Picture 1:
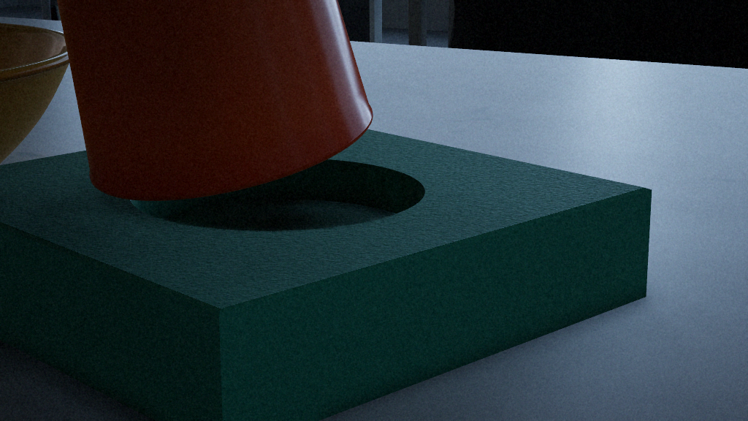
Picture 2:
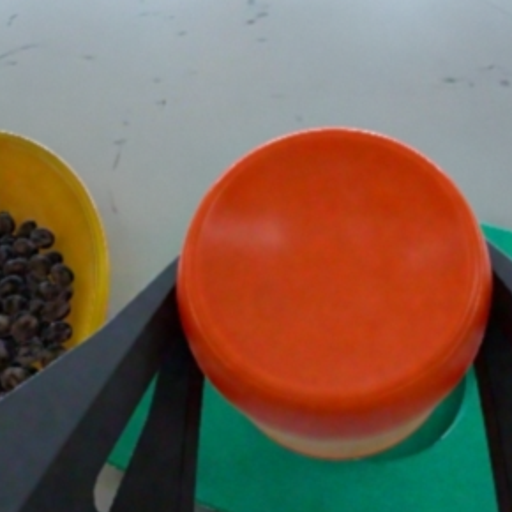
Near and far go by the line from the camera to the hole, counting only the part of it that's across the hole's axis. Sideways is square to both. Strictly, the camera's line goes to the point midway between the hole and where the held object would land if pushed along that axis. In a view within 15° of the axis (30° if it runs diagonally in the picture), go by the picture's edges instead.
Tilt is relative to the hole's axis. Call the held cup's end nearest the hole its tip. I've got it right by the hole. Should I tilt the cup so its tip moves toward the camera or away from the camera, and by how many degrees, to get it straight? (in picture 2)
Tip toward the camera, 13°

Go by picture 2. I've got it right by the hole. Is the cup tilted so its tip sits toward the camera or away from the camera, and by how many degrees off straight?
Tip away from the camera, 13°

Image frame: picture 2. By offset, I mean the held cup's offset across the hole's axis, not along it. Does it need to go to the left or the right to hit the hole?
right

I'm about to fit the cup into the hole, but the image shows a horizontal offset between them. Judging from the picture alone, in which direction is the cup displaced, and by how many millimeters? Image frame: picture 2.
Left, 12 mm.

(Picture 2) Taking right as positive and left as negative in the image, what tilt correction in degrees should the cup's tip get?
-2°

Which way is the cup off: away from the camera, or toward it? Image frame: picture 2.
toward
